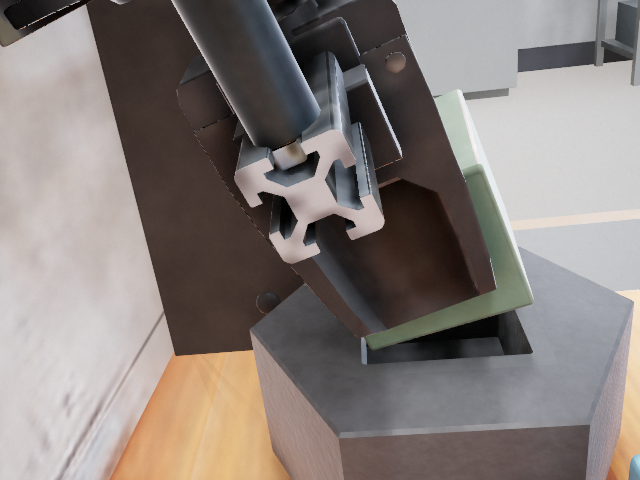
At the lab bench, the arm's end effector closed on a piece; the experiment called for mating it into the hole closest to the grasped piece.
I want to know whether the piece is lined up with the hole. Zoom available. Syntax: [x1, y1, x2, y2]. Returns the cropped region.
[250, 70, 640, 460]
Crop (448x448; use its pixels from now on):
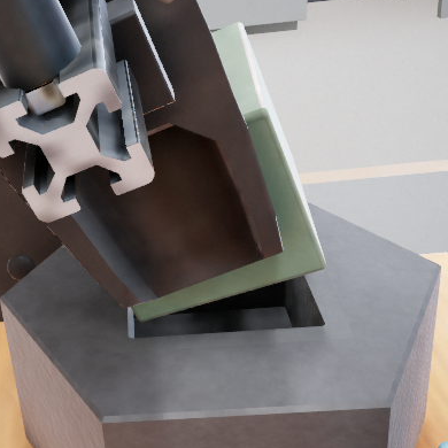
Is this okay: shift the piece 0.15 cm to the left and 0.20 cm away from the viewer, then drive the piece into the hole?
No. Tilt the piece's rear end 18 degrees to the right and 11 degrees away from the viewer, pivoting on its bottom. Roll it 4 degrees anticlockwise, as seen from its rear end. Then make that move, and push it straight in.
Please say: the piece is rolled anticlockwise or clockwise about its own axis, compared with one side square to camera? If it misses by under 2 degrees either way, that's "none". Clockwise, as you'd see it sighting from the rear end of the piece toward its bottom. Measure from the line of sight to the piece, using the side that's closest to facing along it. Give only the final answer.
clockwise
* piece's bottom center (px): (221, 237)
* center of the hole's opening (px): (214, 279)
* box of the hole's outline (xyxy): [126, 231, 326, 338]
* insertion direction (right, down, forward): [0.11, 0.90, 0.42]
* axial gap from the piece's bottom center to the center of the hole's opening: 0.93 cm
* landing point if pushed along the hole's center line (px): (223, 285)
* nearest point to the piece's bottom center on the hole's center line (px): (212, 232)
